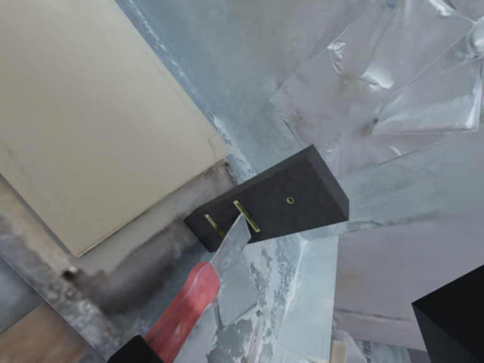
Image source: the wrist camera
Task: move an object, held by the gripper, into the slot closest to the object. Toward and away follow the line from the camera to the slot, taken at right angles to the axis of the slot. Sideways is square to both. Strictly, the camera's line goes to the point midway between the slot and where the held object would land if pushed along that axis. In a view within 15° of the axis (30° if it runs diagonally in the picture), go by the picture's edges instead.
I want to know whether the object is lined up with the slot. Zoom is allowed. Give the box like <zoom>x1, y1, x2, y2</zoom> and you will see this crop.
<zoom>110, 163, 310, 363</zoom>
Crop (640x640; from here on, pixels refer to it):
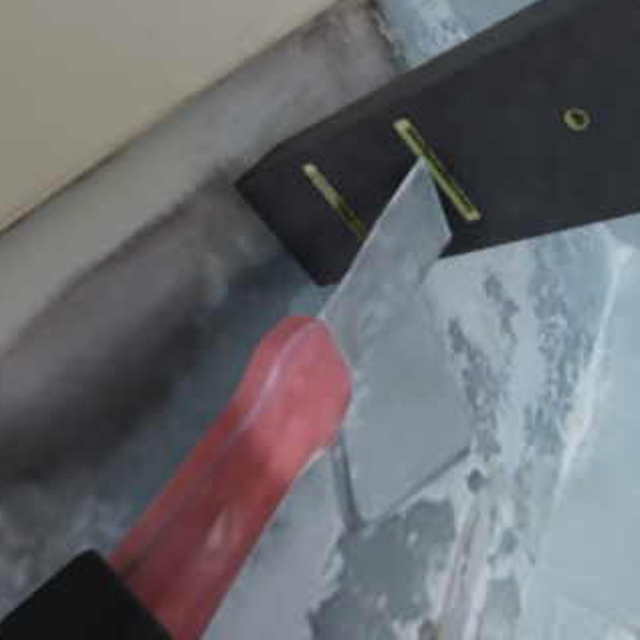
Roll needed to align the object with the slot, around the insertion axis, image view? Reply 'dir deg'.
ccw 22
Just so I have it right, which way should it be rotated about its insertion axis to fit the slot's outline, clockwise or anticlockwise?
Anticlockwise
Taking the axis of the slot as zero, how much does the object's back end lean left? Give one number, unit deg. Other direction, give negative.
1
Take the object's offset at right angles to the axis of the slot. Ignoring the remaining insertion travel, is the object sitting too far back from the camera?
Yes.
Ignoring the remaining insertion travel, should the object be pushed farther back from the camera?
No.
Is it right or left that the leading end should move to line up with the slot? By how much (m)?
0.0040 m left
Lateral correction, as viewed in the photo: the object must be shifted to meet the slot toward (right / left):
Left
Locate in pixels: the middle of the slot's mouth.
(437, 171)
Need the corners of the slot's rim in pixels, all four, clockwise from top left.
(399, 131), (410, 126), (475, 210), (463, 214)
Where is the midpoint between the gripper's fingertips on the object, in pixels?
(111, 639)
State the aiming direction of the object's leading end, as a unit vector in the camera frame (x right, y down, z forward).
[0.46, -0.47, 0.75]
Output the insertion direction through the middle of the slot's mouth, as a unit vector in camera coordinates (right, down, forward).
[0.45, -0.48, 0.76]
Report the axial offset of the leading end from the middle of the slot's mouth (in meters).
0.0055
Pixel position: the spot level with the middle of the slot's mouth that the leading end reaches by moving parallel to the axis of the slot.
(445, 184)
